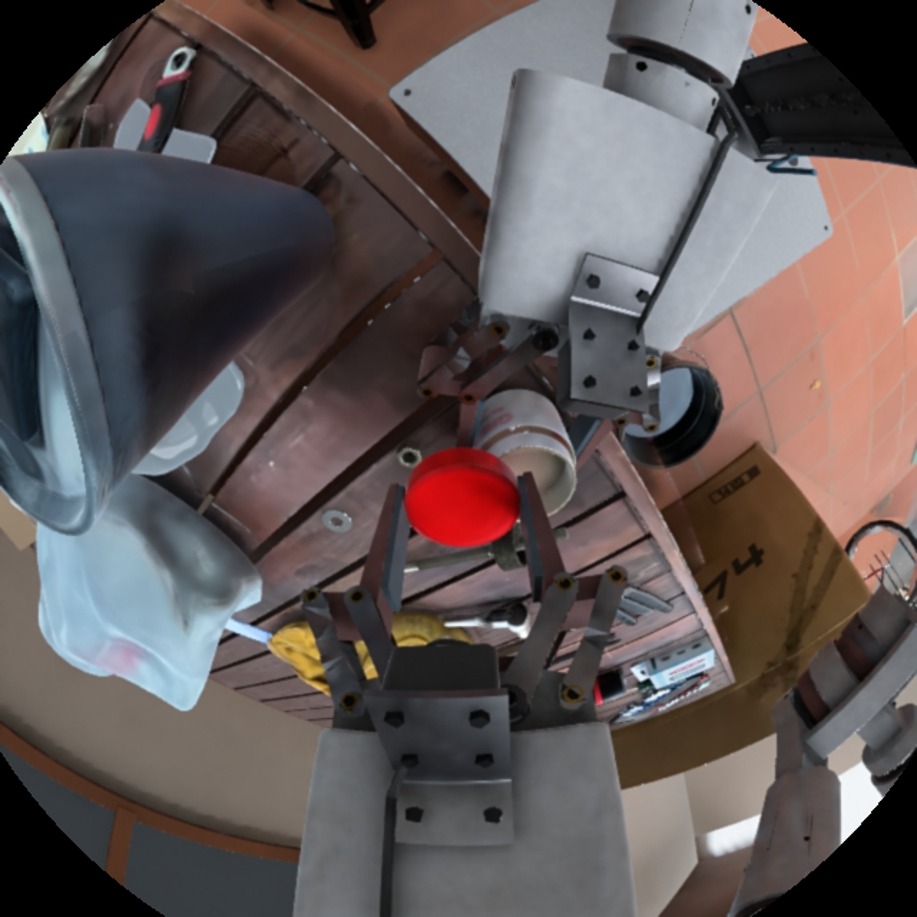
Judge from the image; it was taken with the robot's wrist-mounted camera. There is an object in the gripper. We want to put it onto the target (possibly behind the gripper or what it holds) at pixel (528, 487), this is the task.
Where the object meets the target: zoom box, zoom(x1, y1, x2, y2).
zoom(350, 300, 730, 680)
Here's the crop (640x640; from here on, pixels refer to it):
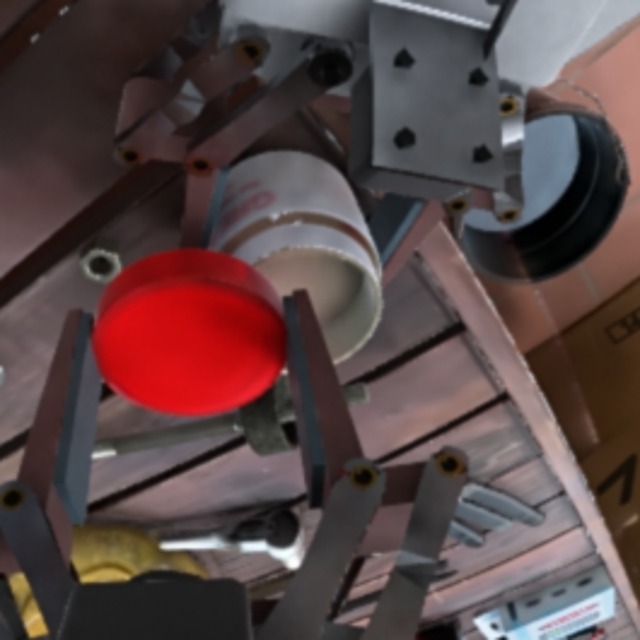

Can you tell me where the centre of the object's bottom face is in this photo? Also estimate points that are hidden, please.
(190, 324)

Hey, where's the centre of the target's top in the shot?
(301, 316)

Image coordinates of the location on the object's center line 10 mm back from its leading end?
(190, 348)

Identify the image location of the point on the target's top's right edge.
(382, 306)

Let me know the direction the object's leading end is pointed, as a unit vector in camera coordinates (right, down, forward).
[0.00, -0.61, 0.79]

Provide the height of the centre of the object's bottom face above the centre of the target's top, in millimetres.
3.2 mm

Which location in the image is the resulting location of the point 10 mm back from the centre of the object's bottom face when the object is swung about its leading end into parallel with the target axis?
(190, 347)

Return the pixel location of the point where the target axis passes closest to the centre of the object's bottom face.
(302, 323)

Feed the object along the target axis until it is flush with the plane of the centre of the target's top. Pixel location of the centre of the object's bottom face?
(190, 317)

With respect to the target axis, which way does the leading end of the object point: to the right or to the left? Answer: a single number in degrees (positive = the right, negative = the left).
-0.2

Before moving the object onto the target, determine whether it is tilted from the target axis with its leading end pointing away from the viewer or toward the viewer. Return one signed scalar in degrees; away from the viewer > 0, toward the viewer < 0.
-1.1
